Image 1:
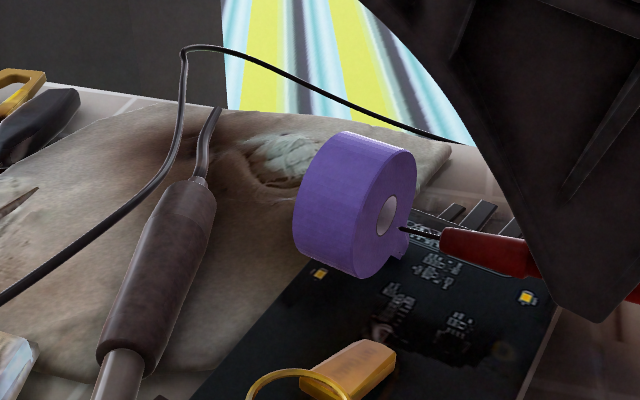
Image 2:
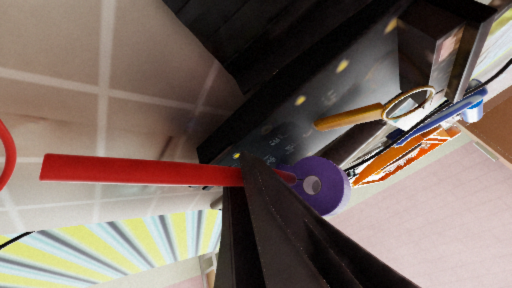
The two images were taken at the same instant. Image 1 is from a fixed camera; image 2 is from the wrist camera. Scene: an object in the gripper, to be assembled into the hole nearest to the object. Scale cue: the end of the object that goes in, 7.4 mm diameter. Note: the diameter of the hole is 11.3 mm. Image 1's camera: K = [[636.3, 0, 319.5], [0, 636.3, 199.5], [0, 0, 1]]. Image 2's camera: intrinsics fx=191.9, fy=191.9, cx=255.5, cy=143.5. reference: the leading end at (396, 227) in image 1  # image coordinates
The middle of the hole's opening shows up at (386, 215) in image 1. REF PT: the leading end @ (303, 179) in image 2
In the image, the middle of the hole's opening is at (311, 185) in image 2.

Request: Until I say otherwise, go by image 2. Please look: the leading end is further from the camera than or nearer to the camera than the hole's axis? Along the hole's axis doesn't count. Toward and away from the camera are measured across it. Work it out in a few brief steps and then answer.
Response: Image 2: leading end at (303, 179), hole at (311, 185)
Image 1: leading end at (396, 227), hole at (386, 215)
Let g be the gap along the axis, d the offset away from image 2's camera, and s the offset downward in image 2
s ≈ -1.4 mm
In image 2 it looks 5.9 mm out along the axis: 0.36 g + 0.93 d + 0.01 s = 5.9
In image 1 it looks 3.6 mm out along the axis: 0.94 g + 0.34 d + 0.05 s = 3.6
Solving: g = 1.9 mm, d = 5.6 mm
=> Further
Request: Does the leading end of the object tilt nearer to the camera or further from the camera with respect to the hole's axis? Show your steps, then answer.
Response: If it were straight, the object would be seen about 24° from end-on
It's seen about 28° from end-on
Its back end leans 28 - 24 = 4° further from the camera, so its leading end points nearer to the camera
=> Nearer
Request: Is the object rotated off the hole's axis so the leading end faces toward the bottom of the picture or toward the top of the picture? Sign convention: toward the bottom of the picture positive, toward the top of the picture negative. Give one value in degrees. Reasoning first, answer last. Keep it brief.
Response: Leading end at (303, 179)
50 mm back along its center line: (248, 177)
If it were straight, that would be at (256, 165)
The difference has a component of 13.9 px toward the bottom of the picture
At about 2.3 px/mm, that's 13.9 / 2.3 = 6.0 mm
Its back end leans asin(6.0 / 50) = 7° that way, so its leading end points toward the top of the picture
=> -7
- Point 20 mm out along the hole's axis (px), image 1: (455, 241)
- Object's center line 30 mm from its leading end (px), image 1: (504, 254)
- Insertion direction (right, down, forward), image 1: [-0.84, -0.32, 0.44]
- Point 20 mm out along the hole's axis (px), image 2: (298, 180)
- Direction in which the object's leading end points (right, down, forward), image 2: [0.66, 0.16, 0.73]
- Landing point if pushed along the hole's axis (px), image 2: (304, 180)
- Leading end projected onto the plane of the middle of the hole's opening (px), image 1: (390, 225)
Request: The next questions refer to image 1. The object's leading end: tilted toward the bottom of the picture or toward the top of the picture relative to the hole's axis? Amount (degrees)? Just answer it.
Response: Down, 6 deg
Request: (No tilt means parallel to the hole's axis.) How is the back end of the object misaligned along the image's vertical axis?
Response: Tilted up
